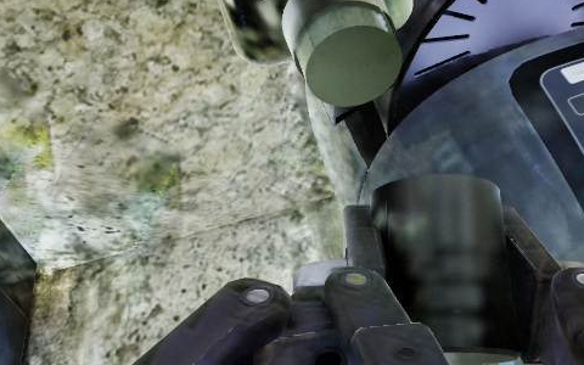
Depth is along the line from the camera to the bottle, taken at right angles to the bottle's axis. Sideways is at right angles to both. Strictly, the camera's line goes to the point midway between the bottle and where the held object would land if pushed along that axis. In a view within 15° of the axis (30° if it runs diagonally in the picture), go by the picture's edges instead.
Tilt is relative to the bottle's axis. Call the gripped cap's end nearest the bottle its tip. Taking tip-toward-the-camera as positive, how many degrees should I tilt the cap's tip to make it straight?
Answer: -19 degrees
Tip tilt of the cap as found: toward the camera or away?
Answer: As found, the tip is tilted 19° toward the camera.
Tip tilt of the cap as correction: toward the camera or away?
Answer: As correction, the tip should be tilted 19° away from the camera.
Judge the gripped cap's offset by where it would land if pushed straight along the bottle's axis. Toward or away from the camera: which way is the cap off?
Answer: Away from the camera
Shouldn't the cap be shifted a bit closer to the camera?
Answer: Yes
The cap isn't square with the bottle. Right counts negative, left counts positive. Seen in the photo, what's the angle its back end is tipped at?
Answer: 18°
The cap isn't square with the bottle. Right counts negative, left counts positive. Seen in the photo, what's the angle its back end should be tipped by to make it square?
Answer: -18°
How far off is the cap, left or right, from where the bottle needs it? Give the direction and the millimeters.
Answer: 5.4 mm right
